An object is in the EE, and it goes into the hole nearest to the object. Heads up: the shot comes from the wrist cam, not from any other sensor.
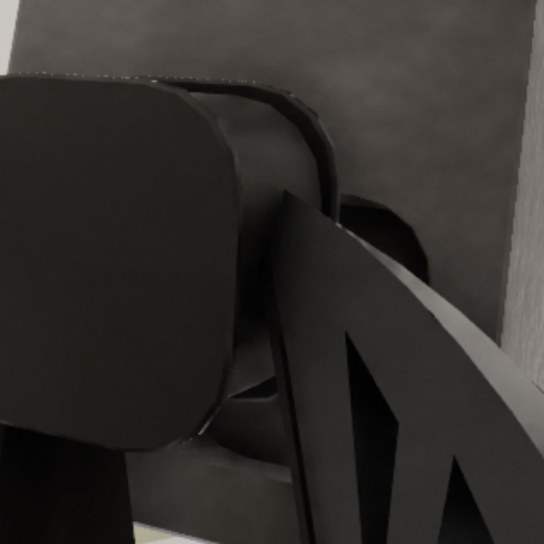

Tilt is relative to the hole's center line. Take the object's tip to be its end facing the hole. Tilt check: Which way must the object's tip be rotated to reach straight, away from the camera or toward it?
The tip must be rotated 4° away from the camera.
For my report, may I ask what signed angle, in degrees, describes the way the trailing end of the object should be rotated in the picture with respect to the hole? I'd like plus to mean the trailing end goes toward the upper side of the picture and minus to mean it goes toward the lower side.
+11°
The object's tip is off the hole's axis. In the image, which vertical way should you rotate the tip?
Down
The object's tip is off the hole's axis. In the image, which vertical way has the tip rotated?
Up
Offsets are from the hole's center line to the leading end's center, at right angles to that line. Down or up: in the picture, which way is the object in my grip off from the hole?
up
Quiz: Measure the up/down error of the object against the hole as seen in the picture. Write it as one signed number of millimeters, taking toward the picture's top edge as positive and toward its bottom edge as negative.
+7.7 mm
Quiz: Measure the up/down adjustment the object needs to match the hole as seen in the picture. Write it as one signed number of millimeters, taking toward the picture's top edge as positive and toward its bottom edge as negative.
-7.7 mm
